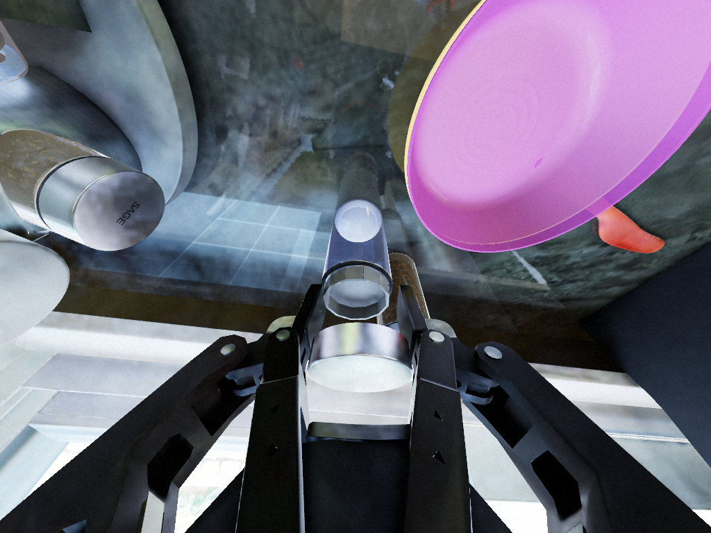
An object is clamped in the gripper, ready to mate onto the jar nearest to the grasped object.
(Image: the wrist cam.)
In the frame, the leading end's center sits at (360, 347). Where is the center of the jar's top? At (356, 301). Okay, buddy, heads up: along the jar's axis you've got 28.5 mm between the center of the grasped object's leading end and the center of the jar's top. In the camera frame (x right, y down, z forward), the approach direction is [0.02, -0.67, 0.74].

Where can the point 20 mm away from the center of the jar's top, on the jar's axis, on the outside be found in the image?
(355, 333)
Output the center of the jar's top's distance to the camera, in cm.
11.9 cm
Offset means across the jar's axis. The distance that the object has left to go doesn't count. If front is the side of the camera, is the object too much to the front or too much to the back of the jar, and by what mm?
Too much to the front, 3 mm.
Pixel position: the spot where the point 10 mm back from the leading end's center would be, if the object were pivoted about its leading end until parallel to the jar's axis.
(359, 370)
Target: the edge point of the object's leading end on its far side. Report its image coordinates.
(359, 365)
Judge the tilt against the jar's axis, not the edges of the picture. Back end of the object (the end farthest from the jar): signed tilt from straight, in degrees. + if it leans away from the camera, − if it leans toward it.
2°
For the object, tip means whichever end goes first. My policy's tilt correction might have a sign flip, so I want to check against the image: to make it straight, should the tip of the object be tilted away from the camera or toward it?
The tip should be tilted away from the camera.
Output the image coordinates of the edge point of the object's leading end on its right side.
(408, 349)
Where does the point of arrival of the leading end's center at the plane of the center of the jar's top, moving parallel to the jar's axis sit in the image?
(360, 298)
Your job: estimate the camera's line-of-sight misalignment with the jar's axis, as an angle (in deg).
52°
